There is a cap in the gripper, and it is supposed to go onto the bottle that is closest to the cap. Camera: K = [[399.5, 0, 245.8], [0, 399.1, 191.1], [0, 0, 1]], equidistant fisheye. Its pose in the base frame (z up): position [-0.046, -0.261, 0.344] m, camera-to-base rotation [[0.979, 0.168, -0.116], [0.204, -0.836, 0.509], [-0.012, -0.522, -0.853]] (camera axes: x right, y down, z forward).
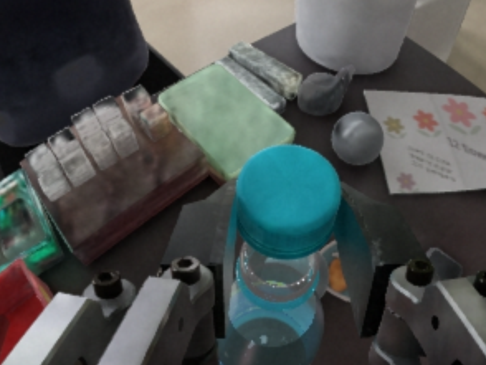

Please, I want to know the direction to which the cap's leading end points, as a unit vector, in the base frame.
[0.00, 0.03, -1.00]
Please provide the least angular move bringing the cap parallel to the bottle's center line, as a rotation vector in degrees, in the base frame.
[-1, 0, 0]
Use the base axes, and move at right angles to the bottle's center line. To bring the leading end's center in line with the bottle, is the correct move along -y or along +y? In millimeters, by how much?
11.0 mm -y
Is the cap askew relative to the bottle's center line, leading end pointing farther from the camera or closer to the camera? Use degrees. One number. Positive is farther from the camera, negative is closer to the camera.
1
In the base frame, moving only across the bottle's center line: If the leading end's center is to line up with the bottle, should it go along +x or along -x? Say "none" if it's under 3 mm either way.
none
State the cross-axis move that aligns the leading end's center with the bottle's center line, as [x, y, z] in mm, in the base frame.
[0.8, -11.0, 0.0]
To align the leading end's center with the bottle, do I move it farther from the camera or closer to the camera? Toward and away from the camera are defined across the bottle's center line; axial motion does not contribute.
closer
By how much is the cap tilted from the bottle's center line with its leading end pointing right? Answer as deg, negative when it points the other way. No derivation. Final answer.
0
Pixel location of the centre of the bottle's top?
(280, 254)
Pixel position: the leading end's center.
(285, 212)
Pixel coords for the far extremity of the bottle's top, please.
(286, 220)
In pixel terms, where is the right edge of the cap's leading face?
(335, 220)
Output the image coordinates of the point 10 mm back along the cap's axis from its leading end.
(287, 197)
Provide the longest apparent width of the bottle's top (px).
75
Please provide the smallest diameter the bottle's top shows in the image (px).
69
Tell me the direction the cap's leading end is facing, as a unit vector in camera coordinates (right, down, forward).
[0.02, 0.50, 0.86]
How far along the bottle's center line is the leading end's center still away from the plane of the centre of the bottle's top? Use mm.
7.4 mm
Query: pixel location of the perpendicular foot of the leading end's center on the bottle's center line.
(282, 244)
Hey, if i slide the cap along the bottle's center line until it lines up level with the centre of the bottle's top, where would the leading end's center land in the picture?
(283, 223)
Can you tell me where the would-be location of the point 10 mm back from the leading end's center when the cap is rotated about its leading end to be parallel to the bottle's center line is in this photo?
(288, 196)
